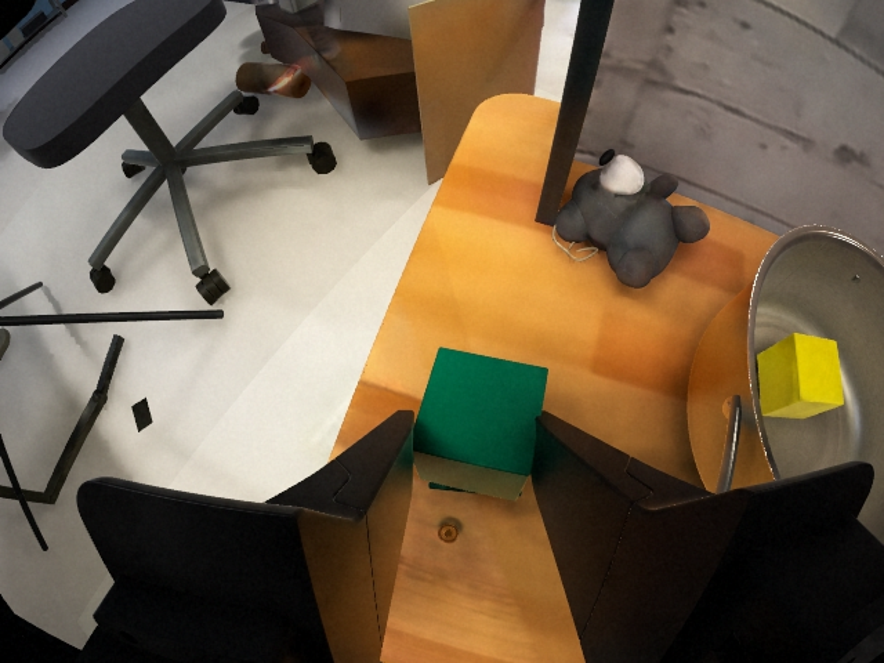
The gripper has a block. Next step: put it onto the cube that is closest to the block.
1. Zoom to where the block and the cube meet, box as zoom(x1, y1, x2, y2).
zoom(390, 350, 560, 520)
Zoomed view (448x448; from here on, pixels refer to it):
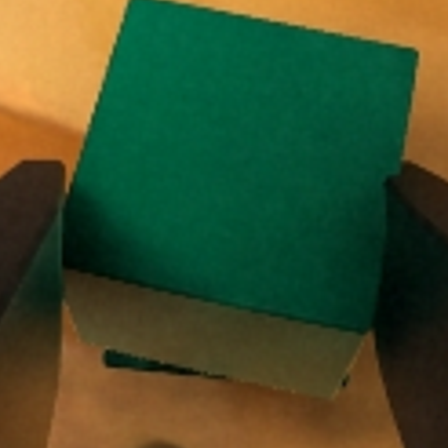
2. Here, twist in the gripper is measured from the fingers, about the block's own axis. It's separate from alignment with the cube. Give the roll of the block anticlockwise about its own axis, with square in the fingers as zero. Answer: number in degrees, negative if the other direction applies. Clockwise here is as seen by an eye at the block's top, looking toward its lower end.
-15
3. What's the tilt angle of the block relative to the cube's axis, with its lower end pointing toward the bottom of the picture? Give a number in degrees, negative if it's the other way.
13
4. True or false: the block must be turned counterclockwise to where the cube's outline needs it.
True
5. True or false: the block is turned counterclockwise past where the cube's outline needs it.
False
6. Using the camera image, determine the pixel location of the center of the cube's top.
(237, 257)
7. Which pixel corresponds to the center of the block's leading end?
(234, 254)
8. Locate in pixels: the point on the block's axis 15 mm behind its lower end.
(238, 207)
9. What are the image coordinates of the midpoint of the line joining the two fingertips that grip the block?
(193, 213)
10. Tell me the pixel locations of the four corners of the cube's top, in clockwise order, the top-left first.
(129, 126), (368, 148), (348, 390), (99, 366)
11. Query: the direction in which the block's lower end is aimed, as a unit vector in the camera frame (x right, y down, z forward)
[0.05, 0.56, 0.83]
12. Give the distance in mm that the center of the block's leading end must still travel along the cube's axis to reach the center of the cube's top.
Hard to tell when looking along the axis: roughly 0 to 14 mm. A look from the side would settle it.
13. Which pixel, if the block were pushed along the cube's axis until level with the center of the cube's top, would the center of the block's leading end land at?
(232, 258)
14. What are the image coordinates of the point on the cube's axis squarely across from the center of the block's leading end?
(239, 253)
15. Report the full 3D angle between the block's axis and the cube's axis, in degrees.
13°
